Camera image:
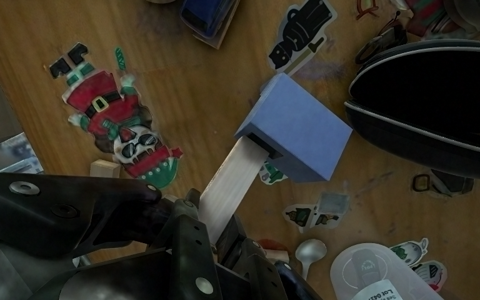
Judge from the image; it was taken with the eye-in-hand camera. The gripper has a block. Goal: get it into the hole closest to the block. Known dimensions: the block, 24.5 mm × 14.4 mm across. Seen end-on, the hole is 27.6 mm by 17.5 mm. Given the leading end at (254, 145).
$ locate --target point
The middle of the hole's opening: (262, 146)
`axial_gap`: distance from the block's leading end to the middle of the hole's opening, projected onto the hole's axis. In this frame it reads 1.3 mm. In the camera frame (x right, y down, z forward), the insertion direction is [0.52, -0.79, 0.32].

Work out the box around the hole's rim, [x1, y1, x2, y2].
[244, 132, 282, 158]
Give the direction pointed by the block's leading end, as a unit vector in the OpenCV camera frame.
[0.52, -0.79, 0.31]
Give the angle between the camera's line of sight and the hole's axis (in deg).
67.2 deg
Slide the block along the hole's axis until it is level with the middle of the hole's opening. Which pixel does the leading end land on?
(254, 144)
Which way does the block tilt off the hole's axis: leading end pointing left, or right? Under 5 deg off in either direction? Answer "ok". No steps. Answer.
ok
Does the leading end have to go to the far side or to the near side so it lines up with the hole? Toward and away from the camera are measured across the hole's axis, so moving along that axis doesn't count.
Near side
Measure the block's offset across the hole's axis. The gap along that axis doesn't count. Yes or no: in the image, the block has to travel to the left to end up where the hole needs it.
No
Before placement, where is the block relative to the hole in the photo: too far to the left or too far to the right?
It's too far to the left.
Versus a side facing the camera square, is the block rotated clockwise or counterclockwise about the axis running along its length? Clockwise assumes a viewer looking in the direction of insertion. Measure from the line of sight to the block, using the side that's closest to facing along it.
Clockwise
